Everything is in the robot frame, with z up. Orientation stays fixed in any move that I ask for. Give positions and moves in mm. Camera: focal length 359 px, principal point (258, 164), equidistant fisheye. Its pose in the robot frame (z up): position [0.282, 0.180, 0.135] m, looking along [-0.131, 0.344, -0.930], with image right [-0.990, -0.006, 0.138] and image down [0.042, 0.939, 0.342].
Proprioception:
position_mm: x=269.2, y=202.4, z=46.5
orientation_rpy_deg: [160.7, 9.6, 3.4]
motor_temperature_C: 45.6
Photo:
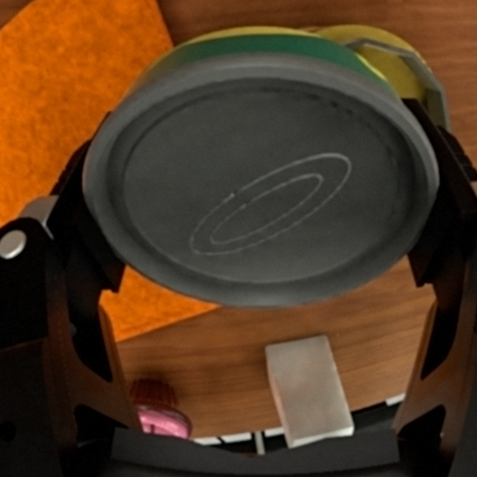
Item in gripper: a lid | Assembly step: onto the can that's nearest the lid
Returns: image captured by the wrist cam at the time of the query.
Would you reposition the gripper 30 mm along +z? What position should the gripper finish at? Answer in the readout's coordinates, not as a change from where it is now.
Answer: x=269.2, y=202.4, z=76.5
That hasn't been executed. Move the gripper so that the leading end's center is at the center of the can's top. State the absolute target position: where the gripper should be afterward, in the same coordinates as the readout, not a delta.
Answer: x=238.6, y=201.7, z=30.8
